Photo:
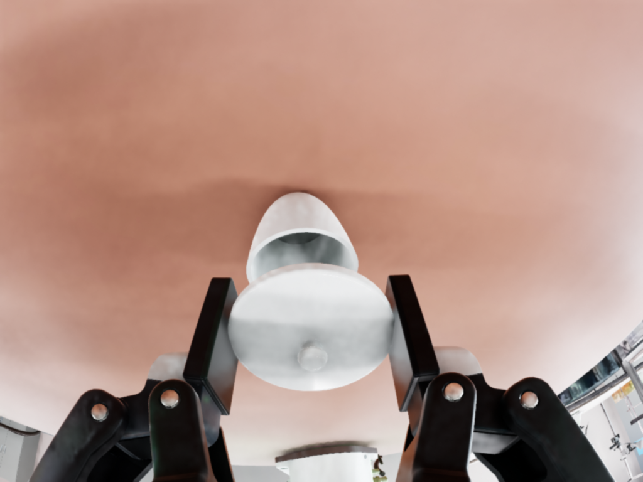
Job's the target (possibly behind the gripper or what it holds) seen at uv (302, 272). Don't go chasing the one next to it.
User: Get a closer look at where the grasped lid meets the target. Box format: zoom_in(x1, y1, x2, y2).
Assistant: zoom_in(230, 170, 470, 410)
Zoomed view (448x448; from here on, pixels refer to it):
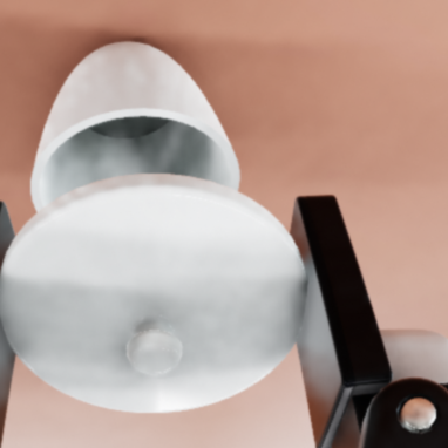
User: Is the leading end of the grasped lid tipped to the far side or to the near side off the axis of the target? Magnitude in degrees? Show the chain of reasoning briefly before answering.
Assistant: If it were straight, the grasped lid would be seen about 58° from end-on
It's seen about 43° from end-on
Its tail end leans 58 - 43 = 15° to the near side, so its leading end points to the far side
Final answer: 15° to the far side
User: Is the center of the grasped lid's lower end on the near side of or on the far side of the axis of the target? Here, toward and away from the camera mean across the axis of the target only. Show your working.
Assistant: Leading end at [153, 302], target at [136, 191]
Gap along the axis ≈ 29.4 mm
Pushed straight on, it lands at [138, 178]
Its miss has a component of 12.5 px to the near side
Scale that way ≈ 3.44 px/mm
Offset = 12.5 / 3.44 = 3.6 mm
Final answer: Near side
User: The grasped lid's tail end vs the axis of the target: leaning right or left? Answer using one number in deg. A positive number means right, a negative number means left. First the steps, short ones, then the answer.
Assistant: Leading end at [153, 302]
10 mm back along its center line: [154, 346]
If it were straight, that would be at [159, 355]
The difference has a component of 3.9 px left
At about 6.46 px/mm, that's 3.9 / 6.46 = 0.6 mm
Its tail end leans asin(0.6 / 10) = 3° that way, so its leading end points right
Final answer: -3
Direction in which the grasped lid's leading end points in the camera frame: [-0.04, -0.45, 0.89]
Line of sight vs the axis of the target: 47°
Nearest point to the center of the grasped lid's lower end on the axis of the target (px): [150, 314]
